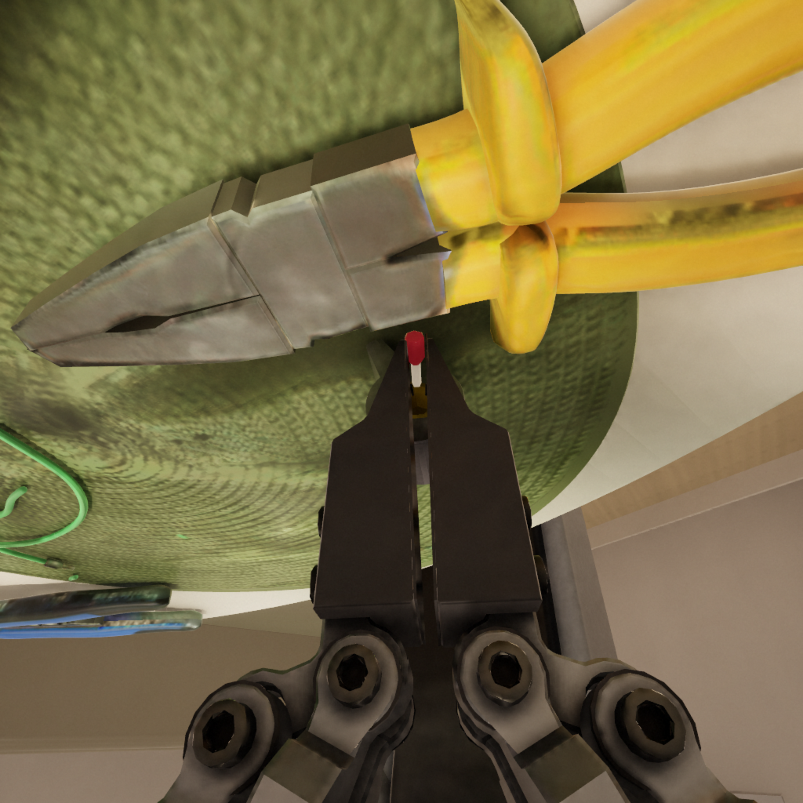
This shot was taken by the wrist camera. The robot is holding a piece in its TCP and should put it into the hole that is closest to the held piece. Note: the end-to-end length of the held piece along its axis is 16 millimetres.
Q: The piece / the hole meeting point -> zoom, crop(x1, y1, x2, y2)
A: crop(370, 330, 500, 460)
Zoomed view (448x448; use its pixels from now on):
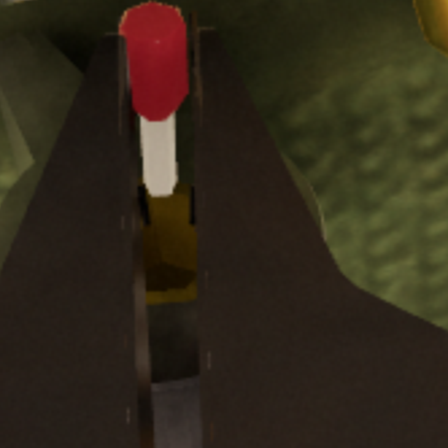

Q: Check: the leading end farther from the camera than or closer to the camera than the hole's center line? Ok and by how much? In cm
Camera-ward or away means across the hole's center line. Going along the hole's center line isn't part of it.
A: farther, 0.3 cm

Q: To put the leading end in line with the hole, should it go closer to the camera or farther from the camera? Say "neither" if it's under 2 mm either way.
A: closer
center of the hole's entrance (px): [152, 239]
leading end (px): [159, 188]
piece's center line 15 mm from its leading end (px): [151, 27]
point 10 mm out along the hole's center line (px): [135, 146]
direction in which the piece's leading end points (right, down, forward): [0.06, 0.65, 0.75]
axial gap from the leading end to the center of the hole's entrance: 0.1 cm
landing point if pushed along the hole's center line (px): [161, 201]
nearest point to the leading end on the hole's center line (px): [149, 227]
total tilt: 5 deg
